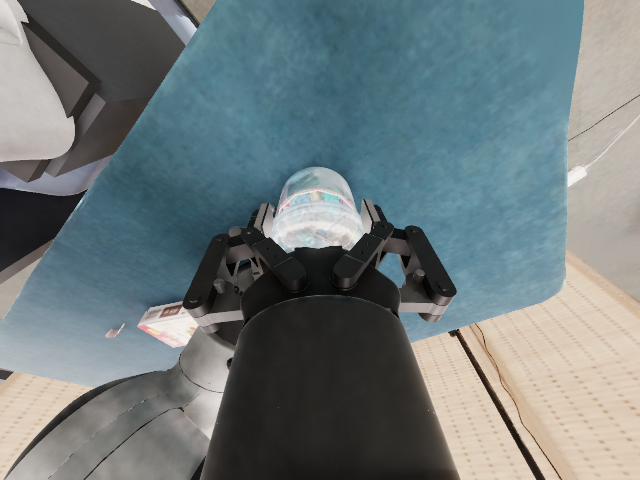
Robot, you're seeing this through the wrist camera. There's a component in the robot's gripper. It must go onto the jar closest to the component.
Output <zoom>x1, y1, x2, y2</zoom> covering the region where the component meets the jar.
<zoom>230, 150, 390, 310</zoom>
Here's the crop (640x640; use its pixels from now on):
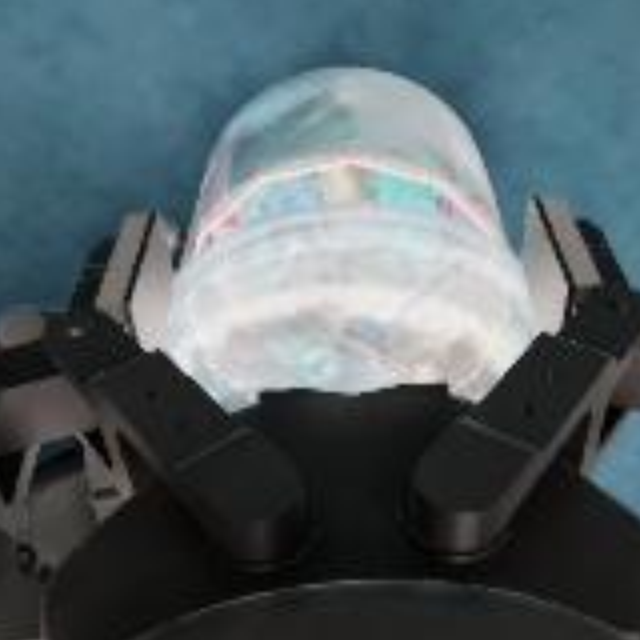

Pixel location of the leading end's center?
(351, 351)

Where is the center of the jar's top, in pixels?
(347, 310)

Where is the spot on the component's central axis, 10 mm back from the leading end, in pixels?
(352, 381)

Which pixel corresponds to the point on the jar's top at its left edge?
(185, 313)

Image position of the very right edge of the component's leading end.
(543, 344)

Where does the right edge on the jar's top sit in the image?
(509, 307)

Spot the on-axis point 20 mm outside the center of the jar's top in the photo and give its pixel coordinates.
(348, 354)

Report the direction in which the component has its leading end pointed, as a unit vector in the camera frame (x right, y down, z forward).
[-0.05, -0.77, 0.63]

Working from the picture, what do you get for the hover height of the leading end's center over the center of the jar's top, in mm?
23.6 mm

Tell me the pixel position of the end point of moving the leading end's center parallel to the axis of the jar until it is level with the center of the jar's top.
(350, 300)

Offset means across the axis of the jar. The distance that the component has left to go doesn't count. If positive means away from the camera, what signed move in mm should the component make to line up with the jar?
+3.7 mm

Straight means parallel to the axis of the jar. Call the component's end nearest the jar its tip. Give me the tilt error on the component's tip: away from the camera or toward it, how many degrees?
Toward the camera, 12°

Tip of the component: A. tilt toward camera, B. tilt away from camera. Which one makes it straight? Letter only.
B
